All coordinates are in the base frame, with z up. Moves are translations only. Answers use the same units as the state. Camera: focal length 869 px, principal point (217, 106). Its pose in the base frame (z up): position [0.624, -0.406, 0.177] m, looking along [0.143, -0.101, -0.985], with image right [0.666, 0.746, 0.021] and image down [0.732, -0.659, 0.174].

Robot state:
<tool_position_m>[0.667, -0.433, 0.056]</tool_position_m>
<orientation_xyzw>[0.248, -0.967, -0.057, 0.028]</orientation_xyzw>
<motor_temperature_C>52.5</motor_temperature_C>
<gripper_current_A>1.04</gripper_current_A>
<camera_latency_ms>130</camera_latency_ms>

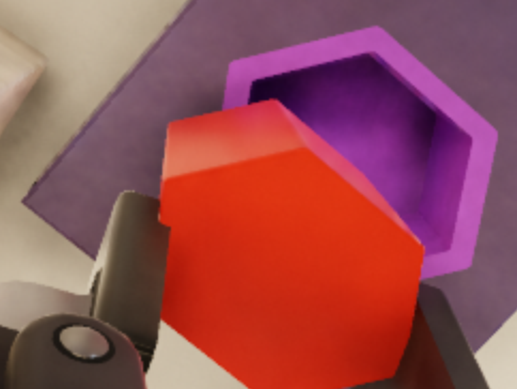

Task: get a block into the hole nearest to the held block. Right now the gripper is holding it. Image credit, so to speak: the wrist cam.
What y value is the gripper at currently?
-0.433 m

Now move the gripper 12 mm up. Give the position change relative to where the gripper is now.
[0.000, 0.000, 0.012]

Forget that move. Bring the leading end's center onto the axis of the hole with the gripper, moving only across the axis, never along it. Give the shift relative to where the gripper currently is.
[0.007, 0.016, 0.000]
